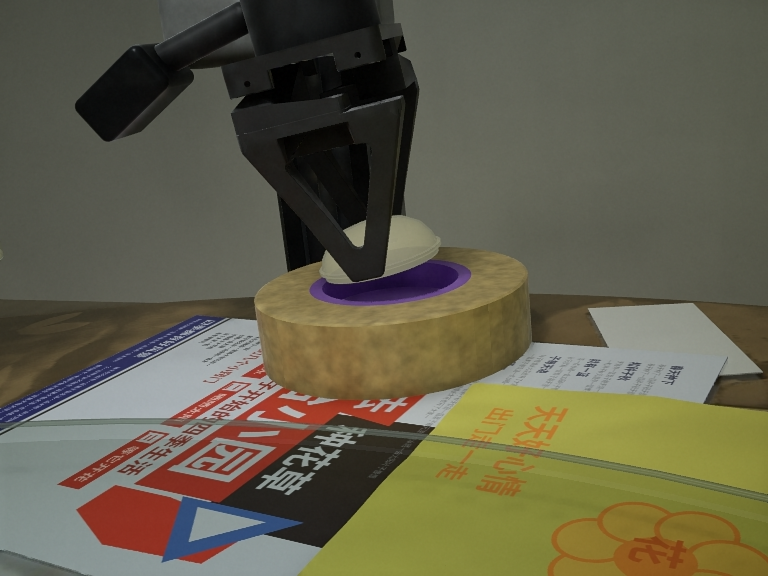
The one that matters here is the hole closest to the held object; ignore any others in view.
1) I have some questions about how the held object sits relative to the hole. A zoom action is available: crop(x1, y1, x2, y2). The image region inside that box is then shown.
crop(260, 80, 570, 390)
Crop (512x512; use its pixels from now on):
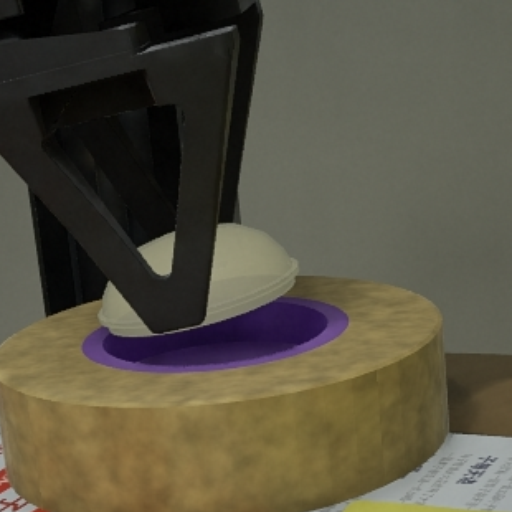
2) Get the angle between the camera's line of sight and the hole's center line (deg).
75°
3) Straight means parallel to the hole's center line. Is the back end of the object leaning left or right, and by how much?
Left, 9°
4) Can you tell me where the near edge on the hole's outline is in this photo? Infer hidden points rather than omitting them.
(218, 363)
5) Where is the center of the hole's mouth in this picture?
(214, 331)
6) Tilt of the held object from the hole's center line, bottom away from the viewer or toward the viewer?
Toward
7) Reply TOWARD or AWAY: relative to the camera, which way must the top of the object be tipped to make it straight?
TOWARD
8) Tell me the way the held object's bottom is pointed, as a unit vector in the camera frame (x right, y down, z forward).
[0.25, 0.94, 0.24]
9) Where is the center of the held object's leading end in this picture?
(201, 303)
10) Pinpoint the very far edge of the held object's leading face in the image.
(200, 283)
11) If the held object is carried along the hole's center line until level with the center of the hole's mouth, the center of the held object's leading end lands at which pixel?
(204, 328)
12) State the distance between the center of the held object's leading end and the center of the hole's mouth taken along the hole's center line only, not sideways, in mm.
7.4 mm
